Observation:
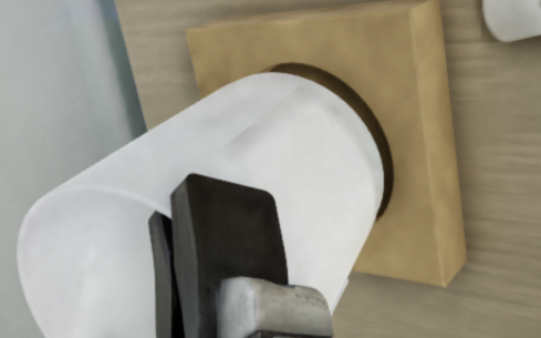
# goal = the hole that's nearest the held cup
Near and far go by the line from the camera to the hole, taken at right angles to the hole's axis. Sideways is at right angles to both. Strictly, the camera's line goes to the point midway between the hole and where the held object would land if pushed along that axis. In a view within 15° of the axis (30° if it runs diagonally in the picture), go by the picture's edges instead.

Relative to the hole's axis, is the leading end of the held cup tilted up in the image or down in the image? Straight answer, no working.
up
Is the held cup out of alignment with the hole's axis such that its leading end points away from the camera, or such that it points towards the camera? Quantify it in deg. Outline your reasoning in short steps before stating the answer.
If it were straight, the held cup would be seen about 43° from end-on
It's seen about 37° from end-on
Its tail end leans 43 - 37 = 6° towards the camera, so its leading end points away from the camera
Answer: away, 6 deg
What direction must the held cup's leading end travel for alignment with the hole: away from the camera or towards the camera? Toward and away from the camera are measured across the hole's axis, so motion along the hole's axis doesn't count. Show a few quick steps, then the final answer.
Leading end at (289, 165), hole at (307, 154)
Gap along the axis ≈ 19.3 mm
Pushed straight in, it lands at (320, 144)
Its miss has a component of 16.9 px towards the camera
Scale that way ≈ 2.17 px/mm
Offset = 16.9 / 2.17 = 7.8 mm
Answer: away
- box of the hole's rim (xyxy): [232, 62, 393, 238]
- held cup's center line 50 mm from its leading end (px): (212, 246)
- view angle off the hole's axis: 41 deg
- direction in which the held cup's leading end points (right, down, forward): [0.43, -0.44, 0.78]
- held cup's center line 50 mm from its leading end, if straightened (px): (185, 234)
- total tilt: 10 deg
